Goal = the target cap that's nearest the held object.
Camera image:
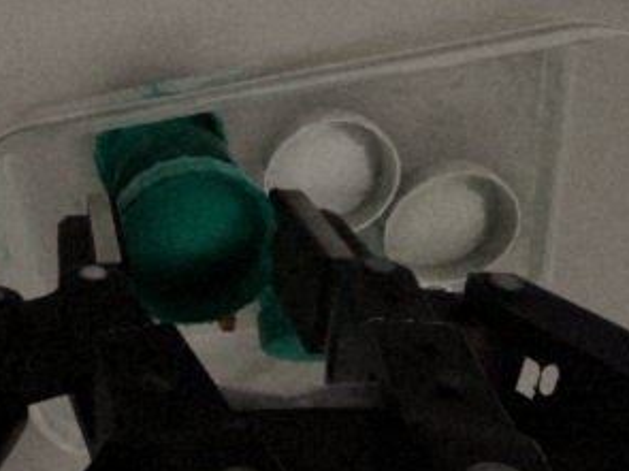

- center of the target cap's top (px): x=178, y=198
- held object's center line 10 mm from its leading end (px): x=193, y=248
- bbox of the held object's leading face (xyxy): [106, 153, 268, 298]
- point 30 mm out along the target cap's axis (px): x=186, y=247
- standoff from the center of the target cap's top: 34.1 mm
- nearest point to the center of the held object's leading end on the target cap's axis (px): x=187, y=255
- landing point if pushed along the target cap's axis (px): x=177, y=175
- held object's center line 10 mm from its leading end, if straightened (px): x=190, y=249

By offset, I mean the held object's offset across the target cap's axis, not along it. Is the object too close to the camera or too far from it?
Too close

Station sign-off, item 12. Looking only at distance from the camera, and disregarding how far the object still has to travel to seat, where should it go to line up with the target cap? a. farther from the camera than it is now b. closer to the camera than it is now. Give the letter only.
a

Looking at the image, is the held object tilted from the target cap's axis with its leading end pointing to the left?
yes
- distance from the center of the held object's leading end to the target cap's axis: 7.3 mm
